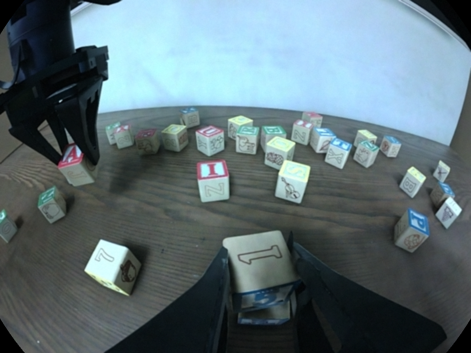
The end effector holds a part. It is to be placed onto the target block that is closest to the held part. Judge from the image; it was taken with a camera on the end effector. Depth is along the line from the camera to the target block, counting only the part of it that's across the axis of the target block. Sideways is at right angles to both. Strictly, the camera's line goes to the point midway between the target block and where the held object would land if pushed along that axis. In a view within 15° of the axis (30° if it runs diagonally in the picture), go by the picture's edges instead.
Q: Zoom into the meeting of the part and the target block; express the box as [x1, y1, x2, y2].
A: [200, 233, 320, 353]
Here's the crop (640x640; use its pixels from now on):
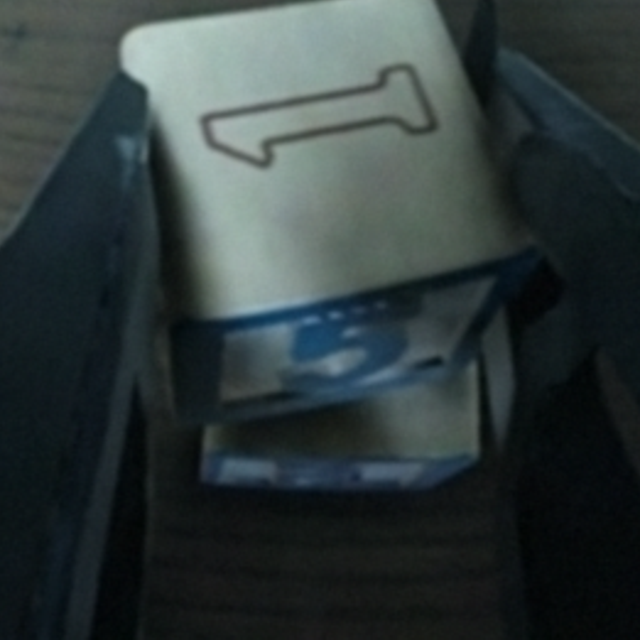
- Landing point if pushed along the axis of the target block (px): [288, 297]
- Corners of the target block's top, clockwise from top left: [230, 205], [469, 212], [479, 458], [209, 455]

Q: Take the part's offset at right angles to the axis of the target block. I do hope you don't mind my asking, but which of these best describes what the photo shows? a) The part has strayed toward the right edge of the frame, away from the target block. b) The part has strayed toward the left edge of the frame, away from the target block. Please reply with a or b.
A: b

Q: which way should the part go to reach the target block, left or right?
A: right
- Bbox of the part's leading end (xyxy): [135, 144, 467, 432]
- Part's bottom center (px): [294, 280]

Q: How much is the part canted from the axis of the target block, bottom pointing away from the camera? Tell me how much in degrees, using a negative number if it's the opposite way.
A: -6

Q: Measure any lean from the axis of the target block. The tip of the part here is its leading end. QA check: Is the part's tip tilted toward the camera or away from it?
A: The tip is tilted 6° toward the camera.

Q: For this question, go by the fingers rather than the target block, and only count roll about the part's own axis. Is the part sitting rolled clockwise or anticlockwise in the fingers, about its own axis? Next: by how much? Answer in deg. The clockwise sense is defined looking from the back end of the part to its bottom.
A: Anticlockwise, 10°

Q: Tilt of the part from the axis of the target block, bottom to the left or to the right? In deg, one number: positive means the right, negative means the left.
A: 3

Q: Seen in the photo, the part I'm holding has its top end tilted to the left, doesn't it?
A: Yes

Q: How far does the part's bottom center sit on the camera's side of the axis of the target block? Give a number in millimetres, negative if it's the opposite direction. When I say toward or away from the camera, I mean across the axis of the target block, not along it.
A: -1.4

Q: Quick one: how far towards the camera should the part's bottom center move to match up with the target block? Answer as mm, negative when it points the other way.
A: 1.4

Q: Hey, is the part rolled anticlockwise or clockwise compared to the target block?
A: Anticlockwise

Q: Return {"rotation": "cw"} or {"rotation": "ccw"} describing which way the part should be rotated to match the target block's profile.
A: {"rotation": "cw"}
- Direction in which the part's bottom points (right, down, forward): [0.00, 0.84, 0.54]
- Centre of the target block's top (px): [350, 332]
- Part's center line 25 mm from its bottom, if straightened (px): [320, 191]
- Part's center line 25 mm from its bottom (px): [316, 165]
